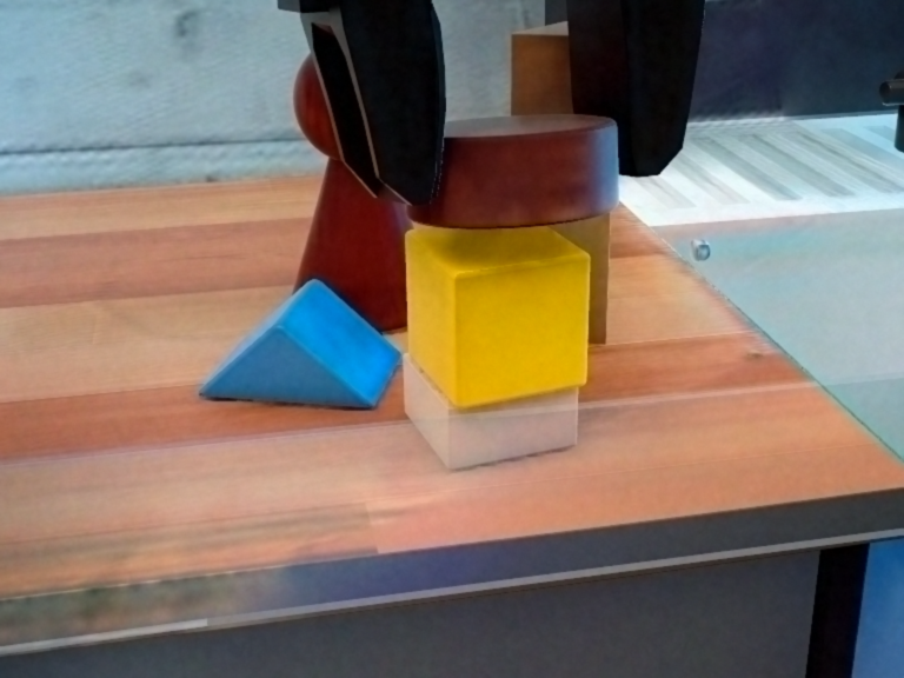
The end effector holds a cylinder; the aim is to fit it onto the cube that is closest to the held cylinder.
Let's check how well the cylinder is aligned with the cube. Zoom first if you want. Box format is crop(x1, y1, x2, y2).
crop(320, 20, 760, 460)
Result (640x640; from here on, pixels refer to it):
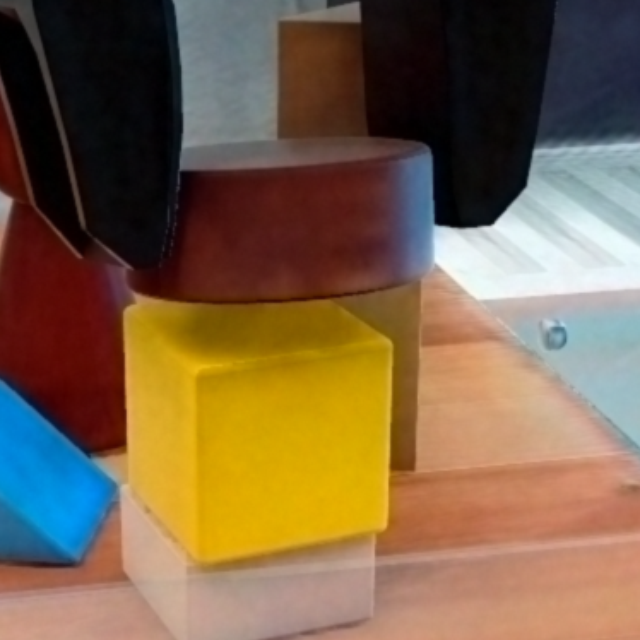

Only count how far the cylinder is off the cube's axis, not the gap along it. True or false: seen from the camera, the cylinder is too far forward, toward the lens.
True

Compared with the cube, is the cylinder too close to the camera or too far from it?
Too close

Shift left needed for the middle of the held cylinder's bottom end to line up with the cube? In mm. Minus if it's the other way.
3.4

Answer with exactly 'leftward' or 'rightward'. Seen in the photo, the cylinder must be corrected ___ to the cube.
leftward

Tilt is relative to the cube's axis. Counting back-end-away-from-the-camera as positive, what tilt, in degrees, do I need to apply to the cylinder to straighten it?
-9 degrees

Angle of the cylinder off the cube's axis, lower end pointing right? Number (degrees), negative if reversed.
3

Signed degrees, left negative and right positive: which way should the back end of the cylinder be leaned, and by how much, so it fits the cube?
+3°
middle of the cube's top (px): [254, 320]
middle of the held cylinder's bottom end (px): [279, 278]
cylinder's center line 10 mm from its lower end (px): [275, 202]
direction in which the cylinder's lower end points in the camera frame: [0.06, 0.97, 0.25]
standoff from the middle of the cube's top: 7.0 mm
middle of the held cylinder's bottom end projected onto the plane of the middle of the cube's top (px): [279, 329]
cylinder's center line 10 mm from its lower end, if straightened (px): [279, 204]
